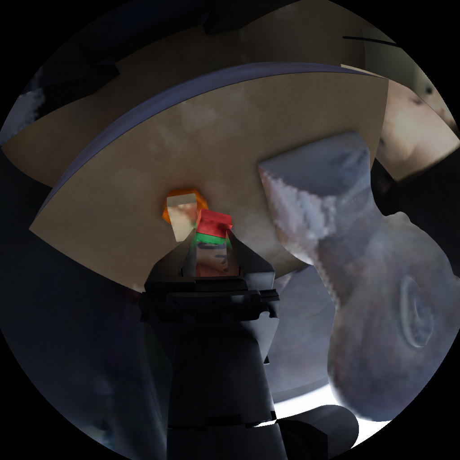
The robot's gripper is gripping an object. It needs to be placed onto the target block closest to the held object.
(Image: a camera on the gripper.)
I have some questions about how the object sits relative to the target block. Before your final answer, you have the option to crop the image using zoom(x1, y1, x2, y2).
zoom(160, 140, 290, 270)
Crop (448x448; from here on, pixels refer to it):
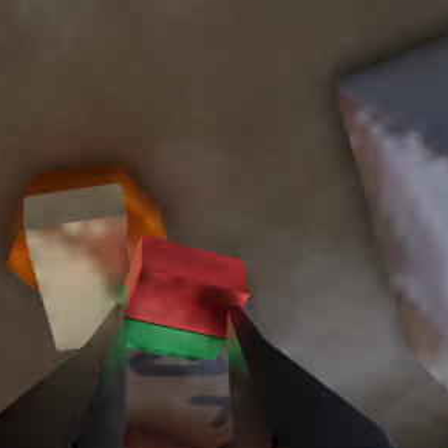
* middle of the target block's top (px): (86, 291)
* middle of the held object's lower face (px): (178, 282)
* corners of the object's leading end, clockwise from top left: (141, 233), (243, 259), (210, 325), (116, 305)
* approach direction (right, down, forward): [-0.25, -0.76, 0.60]
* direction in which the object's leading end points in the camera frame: [-0.12, -0.67, 0.74]
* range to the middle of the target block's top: 18.4 cm
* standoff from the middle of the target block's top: 5 mm
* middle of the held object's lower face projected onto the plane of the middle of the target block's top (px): (175, 271)

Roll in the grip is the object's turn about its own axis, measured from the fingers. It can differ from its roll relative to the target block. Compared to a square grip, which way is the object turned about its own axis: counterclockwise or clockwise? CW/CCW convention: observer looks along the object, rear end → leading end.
clockwise

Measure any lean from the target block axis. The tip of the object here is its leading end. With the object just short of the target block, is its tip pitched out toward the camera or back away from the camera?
Back away from the camera

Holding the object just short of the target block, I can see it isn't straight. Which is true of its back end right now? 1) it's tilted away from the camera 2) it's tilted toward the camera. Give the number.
2

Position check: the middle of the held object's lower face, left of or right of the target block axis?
right

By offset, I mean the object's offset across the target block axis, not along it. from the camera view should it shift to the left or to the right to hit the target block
to the left

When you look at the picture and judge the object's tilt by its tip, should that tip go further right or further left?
The tip should go further left.

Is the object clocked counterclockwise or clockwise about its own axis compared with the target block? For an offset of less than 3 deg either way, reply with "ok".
clockwise

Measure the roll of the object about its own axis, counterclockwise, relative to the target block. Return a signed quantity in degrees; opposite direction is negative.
-20

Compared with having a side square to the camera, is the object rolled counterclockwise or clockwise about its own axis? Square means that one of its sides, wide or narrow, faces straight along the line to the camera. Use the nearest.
clockwise

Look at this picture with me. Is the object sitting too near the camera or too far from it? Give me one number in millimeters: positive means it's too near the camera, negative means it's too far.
+2 mm

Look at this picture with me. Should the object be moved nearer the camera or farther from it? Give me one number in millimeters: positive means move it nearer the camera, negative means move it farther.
-2 mm
